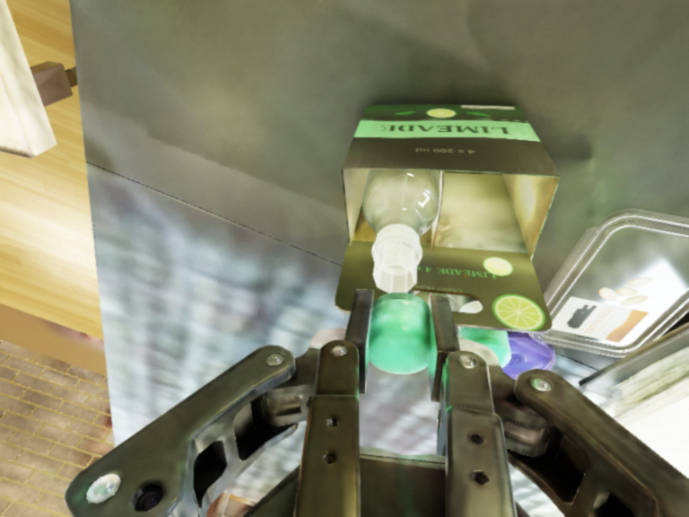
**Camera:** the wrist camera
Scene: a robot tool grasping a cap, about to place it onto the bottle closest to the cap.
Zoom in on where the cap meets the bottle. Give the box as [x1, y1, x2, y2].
[350, 230, 520, 400]
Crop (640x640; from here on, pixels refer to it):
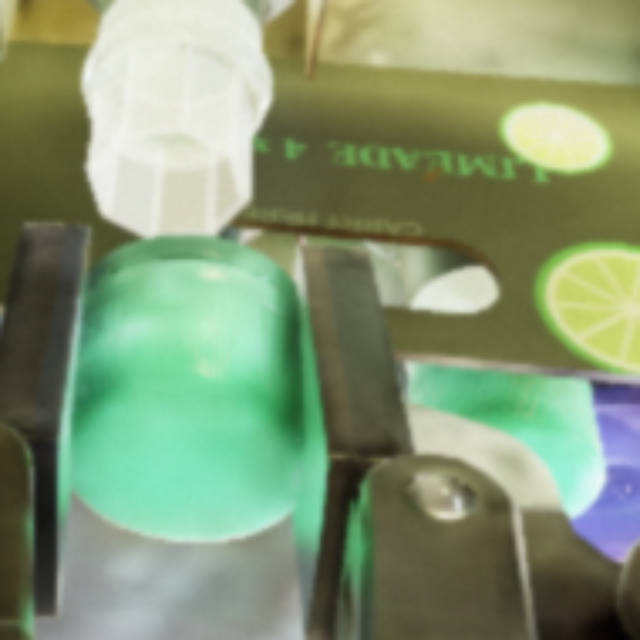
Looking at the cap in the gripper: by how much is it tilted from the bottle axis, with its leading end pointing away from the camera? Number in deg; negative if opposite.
1
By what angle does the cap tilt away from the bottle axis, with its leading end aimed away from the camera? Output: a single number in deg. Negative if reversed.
1
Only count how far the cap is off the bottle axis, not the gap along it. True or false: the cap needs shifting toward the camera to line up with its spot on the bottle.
False
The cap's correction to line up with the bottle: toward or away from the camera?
Away
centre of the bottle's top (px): (168, 185)
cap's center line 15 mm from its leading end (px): (184, 425)
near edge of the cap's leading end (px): (195, 232)
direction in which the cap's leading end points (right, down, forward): [0.15, -0.62, 0.77]
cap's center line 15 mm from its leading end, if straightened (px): (183, 427)
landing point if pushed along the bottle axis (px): (198, 154)
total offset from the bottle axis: 6.6 mm
